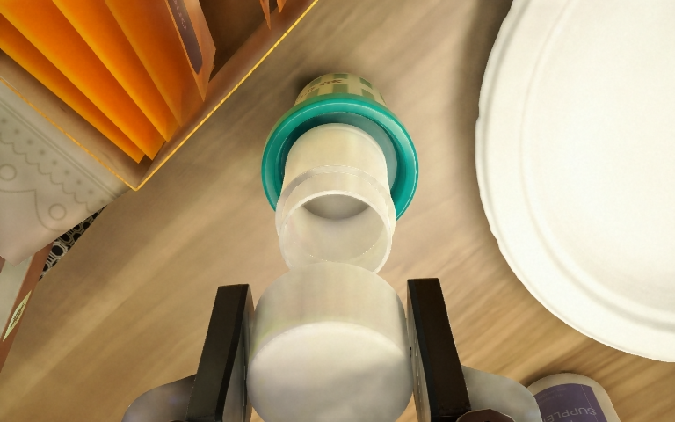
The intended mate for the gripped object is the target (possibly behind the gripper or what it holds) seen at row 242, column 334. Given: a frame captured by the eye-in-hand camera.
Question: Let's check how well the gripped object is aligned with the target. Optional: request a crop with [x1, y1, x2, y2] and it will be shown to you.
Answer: [130, 52, 500, 422]
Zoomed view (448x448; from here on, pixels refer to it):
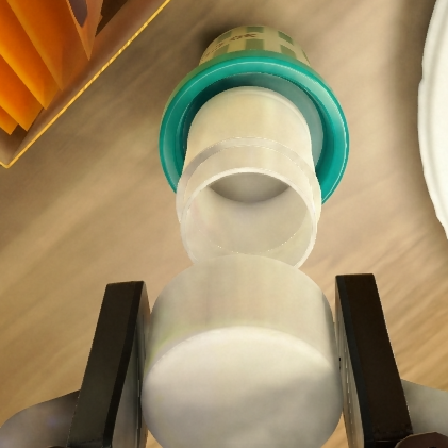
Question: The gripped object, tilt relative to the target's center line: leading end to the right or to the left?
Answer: left
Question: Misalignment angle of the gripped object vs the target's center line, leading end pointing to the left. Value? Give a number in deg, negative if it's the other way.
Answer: +1.6
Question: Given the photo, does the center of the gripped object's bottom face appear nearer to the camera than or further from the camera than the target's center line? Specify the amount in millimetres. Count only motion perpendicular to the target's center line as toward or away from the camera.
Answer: 0.0 mm
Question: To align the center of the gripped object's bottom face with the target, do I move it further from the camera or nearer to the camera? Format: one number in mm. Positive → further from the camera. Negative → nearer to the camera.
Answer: 0.0
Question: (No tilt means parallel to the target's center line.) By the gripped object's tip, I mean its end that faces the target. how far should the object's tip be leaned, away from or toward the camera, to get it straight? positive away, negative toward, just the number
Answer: +4.1°
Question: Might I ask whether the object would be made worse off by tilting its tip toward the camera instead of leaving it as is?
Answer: Yes
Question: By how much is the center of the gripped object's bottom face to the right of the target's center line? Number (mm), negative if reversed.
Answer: -0.5
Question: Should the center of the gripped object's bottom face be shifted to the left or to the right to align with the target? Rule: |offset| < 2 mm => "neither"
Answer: neither
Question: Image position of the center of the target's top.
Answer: (248, 230)
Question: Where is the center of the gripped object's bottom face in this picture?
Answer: (241, 328)
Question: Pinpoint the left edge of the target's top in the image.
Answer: (178, 227)
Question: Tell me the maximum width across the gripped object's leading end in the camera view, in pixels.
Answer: 183
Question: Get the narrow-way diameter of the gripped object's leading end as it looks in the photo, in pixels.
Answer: 143
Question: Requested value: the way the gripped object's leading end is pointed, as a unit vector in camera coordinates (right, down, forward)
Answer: [-0.01, -0.51, 0.86]
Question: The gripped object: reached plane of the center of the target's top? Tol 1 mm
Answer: no
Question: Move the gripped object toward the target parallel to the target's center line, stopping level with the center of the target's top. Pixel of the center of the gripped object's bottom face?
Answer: (245, 230)
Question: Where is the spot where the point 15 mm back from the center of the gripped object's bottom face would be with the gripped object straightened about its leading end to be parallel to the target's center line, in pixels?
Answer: (239, 383)
